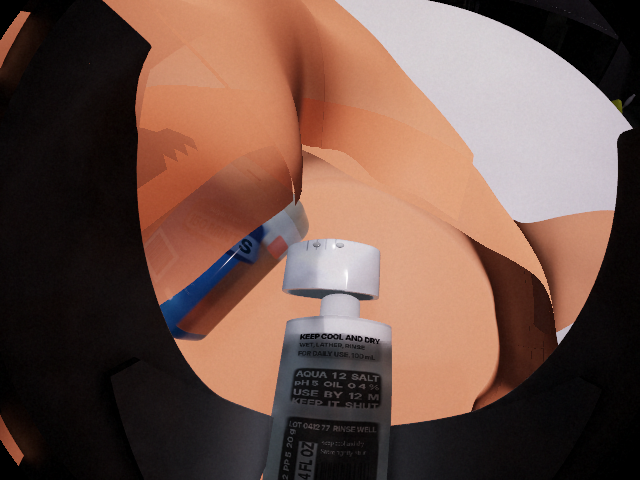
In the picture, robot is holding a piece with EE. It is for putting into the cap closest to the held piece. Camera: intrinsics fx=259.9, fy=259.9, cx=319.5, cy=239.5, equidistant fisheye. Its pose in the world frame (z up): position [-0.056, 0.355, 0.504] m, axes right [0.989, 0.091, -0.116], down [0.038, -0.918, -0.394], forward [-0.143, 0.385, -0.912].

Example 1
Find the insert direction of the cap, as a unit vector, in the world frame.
[0.01, 1.00, 0.01]
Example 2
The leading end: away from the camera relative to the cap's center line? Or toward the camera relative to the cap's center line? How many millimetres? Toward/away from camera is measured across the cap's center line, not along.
Can't tell exactly from this view: somewhere between 10.0 mm toward and 1.0 mm away. I'd look again from closer, or from another side.
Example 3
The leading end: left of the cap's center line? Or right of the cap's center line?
right
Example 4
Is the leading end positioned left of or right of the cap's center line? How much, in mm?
5.3 mm right
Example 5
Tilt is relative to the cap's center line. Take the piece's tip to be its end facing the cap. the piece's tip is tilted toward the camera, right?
no
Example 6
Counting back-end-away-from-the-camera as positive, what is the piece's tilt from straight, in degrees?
-17 degrees
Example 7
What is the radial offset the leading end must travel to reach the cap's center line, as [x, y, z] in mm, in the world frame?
[-5.5, 0.1, -1.4]
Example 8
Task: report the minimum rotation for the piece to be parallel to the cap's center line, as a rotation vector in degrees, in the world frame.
[17, 0, -2]
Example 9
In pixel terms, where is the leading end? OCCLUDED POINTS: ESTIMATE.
(340, 302)
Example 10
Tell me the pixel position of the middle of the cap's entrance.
(329, 294)
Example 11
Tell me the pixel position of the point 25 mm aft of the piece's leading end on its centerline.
(336, 355)
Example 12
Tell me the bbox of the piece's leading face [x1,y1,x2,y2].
[321, 293, 360, 310]
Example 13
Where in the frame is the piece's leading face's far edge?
(339, 310)
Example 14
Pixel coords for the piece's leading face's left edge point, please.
(320, 301)
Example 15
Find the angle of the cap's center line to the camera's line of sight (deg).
80
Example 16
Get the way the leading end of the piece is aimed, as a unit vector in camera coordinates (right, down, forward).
[0.10, -0.77, 0.63]
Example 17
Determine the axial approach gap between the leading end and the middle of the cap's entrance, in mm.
3.5
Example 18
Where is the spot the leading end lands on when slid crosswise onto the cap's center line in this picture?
(329, 302)
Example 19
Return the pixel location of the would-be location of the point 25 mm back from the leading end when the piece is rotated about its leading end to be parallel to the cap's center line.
(335, 357)
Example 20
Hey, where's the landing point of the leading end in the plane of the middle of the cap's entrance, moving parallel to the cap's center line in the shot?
(341, 295)
